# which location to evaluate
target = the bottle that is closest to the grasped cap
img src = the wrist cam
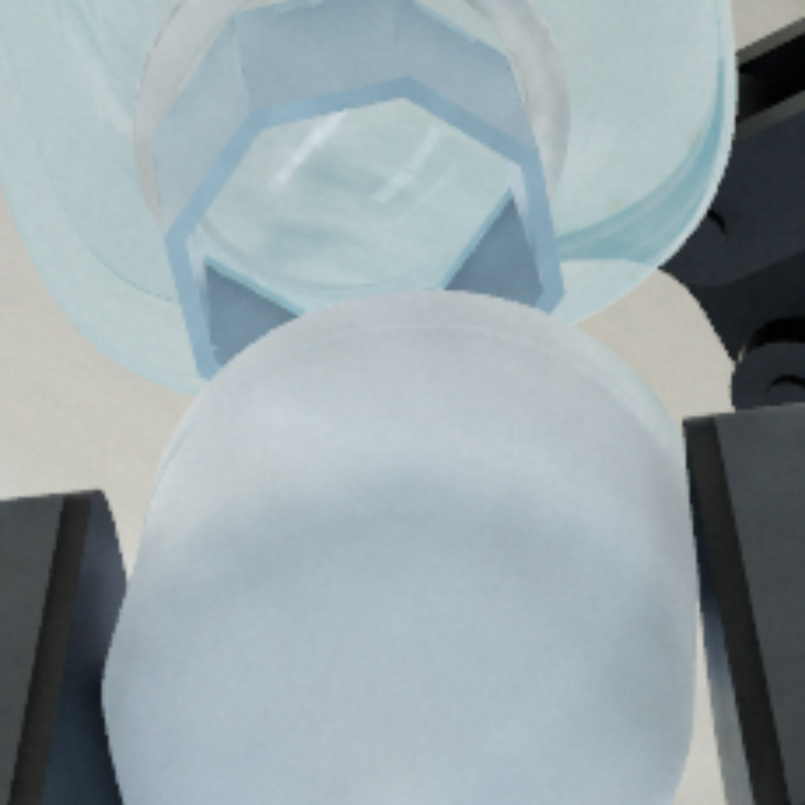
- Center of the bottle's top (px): x=368, y=266
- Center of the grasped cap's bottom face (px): x=425, y=536
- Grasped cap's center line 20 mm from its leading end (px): x=428, y=730
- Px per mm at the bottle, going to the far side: 13.3
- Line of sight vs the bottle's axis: 27°
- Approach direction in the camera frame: [-0.11, -0.55, 0.83]
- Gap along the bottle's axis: 34.5 mm
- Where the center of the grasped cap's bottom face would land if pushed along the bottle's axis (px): x=365, y=268
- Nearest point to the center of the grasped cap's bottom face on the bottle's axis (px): x=429, y=533
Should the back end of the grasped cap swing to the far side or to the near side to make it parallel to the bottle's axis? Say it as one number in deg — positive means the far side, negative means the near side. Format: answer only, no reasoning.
2
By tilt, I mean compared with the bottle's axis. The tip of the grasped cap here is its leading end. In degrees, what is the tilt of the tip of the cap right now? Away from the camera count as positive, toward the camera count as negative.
+2°
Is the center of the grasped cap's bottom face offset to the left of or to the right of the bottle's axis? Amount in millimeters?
Left, 0.3 mm
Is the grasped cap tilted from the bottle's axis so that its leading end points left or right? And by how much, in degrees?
Right, 6°
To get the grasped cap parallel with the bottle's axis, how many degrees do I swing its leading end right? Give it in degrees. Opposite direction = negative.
-6
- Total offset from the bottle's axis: 0.3 mm
